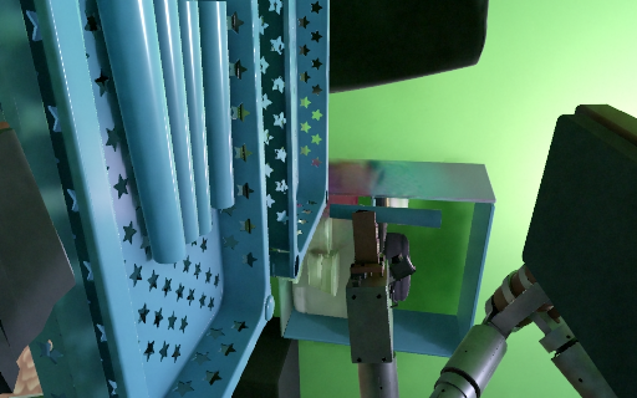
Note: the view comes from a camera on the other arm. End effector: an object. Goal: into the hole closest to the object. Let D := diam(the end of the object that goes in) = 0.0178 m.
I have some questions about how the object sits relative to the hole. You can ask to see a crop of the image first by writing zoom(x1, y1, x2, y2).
zoom(270, 120, 400, 250)
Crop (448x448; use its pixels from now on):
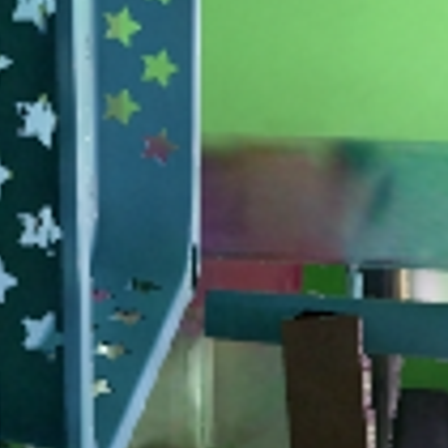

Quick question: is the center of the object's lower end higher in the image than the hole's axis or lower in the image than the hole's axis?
Lower

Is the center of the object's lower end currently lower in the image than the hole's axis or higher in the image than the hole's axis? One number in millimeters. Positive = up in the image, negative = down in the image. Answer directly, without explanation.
-16
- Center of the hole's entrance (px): [194, 266]
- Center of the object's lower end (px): [204, 313]
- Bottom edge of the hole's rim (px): [192, 293]
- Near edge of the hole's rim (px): [190, 265]
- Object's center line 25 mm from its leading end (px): [274, 318]
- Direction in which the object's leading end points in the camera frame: [-0.99, -0.07, 0.15]
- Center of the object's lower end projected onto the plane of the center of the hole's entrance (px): [191, 312]
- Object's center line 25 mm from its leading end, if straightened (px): [274, 318]
